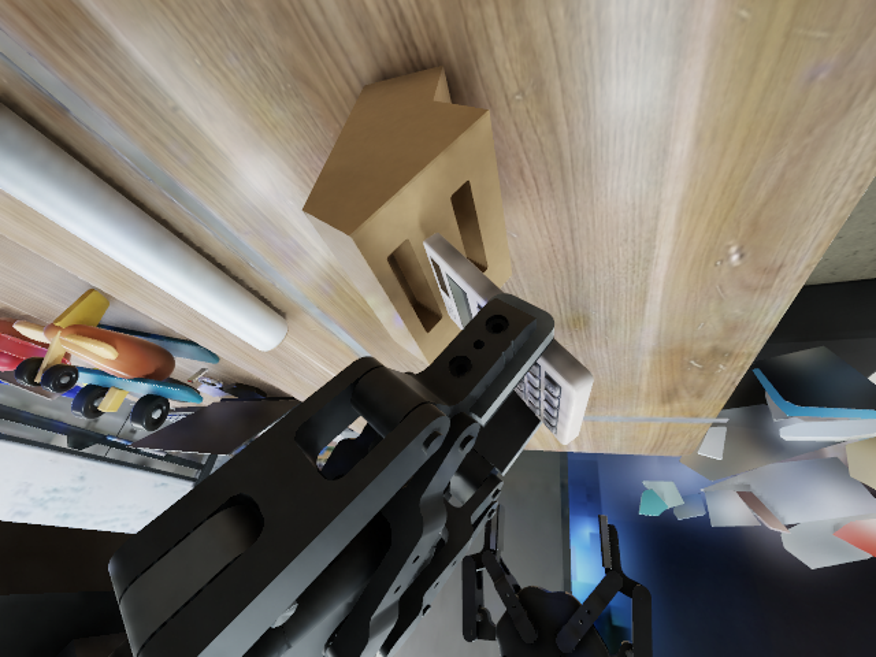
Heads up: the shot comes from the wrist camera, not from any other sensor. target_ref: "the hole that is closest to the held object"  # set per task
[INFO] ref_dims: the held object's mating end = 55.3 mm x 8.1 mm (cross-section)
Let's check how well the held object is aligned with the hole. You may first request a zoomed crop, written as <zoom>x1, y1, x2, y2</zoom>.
<zoom>270, 140, 700, 570</zoom>
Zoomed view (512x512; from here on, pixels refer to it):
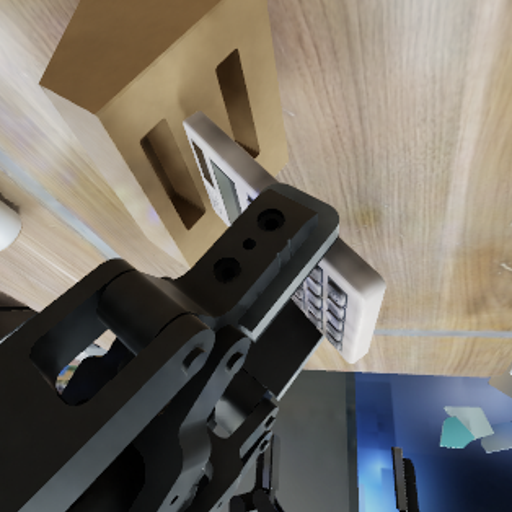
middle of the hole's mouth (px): (177, 181)
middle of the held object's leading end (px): (206, 164)
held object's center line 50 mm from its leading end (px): (285, 249)
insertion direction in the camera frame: [-0.71, -0.46, 0.53]
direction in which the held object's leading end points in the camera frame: [-0.51, -0.64, 0.58]
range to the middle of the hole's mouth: 17.5 cm
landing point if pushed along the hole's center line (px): (192, 157)
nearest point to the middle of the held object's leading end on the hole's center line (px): (192, 190)
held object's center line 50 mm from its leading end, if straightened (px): (314, 221)
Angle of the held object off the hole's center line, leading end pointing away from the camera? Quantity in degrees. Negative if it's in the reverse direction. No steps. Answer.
7
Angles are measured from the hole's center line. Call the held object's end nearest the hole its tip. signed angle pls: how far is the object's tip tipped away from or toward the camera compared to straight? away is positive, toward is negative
+7°
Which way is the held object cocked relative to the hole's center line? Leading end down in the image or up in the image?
up
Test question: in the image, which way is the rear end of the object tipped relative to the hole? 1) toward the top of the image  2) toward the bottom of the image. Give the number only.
2
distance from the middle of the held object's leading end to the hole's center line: 1.16 cm
